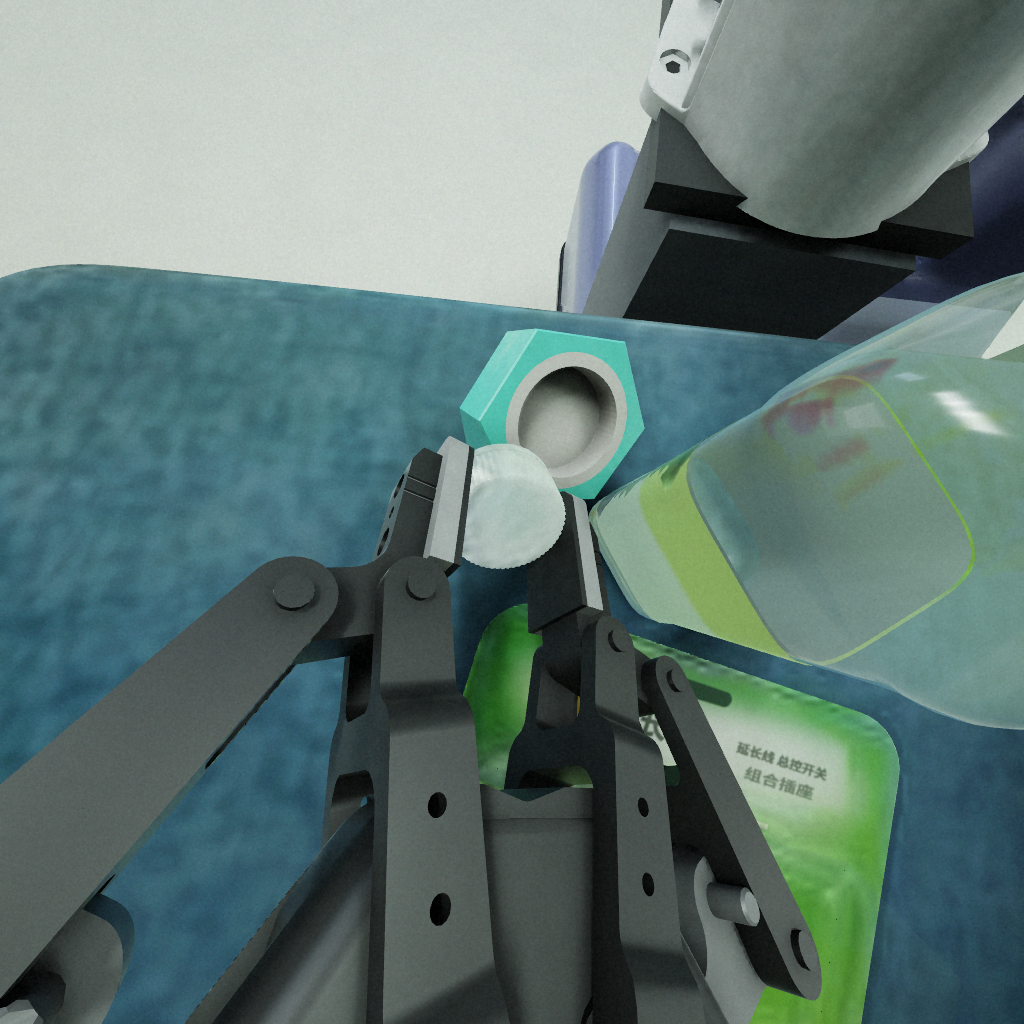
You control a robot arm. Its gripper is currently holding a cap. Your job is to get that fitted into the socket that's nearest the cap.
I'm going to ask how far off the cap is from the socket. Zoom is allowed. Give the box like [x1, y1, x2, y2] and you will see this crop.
[260, 250, 650, 640]
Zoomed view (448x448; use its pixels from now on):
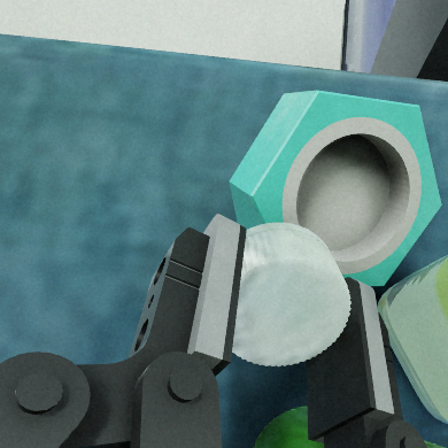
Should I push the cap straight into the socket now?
Not yet. Swing the cap's back end 9° to the right and 11° toward the top of the picture, pivoting on its leading end. Shift the cap 25 mm to the right and 17 mm toward the top of the picture. Then guide it straight in.
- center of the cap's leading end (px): [274, 278]
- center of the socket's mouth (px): [355, 201]
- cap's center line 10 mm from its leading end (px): [280, 299]
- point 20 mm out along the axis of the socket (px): [395, 217]
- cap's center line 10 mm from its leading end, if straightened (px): [286, 292]
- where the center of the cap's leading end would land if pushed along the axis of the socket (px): [268, 271]
